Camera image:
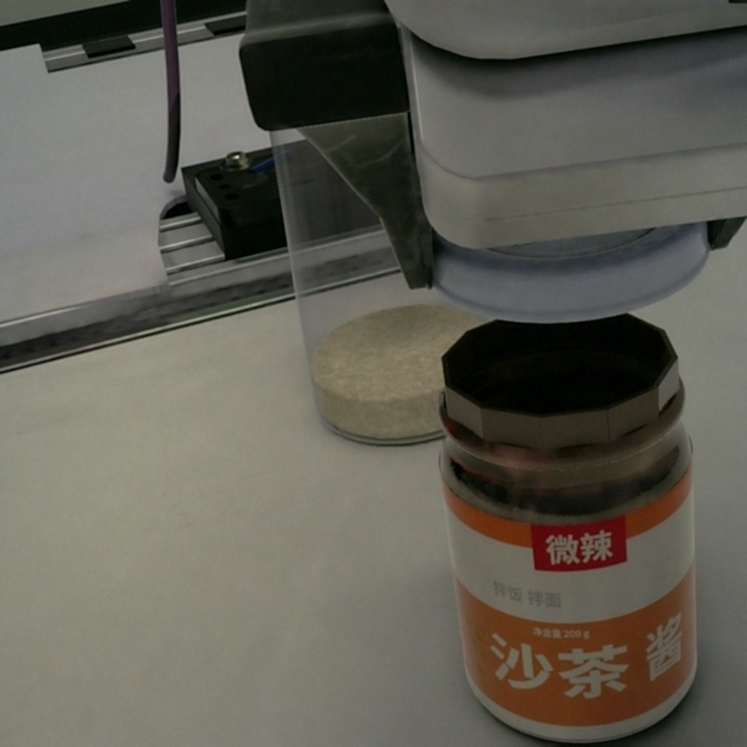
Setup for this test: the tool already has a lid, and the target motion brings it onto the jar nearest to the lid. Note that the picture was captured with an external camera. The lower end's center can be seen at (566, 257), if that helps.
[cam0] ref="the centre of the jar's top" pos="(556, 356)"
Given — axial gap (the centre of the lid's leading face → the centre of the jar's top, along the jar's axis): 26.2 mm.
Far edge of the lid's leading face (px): (561, 203)
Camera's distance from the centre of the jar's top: 30.7 cm
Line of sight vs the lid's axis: 65°
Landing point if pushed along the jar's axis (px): (572, 359)
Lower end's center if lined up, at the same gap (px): (549, 255)
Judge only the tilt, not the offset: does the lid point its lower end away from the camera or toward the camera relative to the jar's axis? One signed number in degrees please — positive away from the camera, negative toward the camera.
1
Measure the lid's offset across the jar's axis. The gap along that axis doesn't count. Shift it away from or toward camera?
Away
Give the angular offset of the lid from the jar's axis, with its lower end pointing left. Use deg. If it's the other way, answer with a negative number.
-1
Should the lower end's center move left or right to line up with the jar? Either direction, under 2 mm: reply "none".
Left
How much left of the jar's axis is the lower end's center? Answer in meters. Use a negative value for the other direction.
-0.004
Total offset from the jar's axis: 0.004 m
